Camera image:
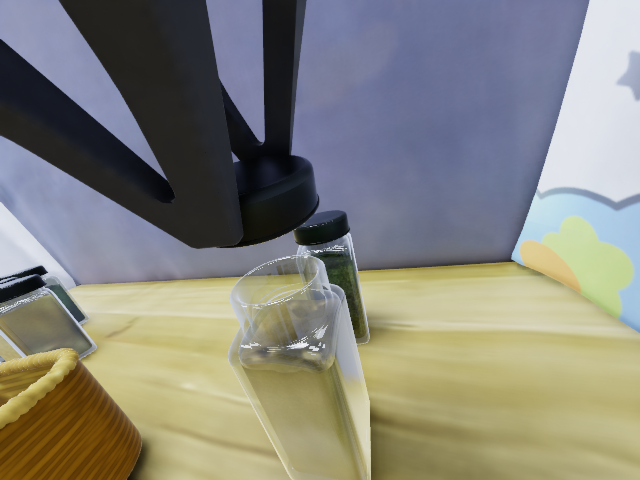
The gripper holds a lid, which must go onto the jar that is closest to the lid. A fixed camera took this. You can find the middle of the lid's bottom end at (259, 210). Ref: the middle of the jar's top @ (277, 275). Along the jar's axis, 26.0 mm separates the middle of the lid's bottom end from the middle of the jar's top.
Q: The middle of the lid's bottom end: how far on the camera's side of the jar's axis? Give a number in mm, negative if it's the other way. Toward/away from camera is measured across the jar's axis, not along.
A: -1.2

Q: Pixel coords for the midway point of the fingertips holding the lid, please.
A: (254, 204)

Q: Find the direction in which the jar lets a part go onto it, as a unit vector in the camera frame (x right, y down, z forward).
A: [0.23, 0.92, 0.32]

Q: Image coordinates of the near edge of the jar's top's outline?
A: (285, 300)

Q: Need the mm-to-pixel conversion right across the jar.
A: 2.6

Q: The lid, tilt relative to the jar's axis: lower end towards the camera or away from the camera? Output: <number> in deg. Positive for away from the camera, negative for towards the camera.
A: 18

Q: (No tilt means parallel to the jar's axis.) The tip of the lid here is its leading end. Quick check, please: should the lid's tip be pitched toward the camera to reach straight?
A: Yes

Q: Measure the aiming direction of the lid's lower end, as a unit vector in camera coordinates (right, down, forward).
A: [0.13, 0.80, 0.59]

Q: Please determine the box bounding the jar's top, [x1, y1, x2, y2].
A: [228, 254, 323, 308]

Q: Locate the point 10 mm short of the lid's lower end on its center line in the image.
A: (249, 183)

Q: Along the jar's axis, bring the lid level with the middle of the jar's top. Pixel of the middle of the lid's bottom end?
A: (280, 272)

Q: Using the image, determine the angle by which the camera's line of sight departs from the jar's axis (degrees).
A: 65
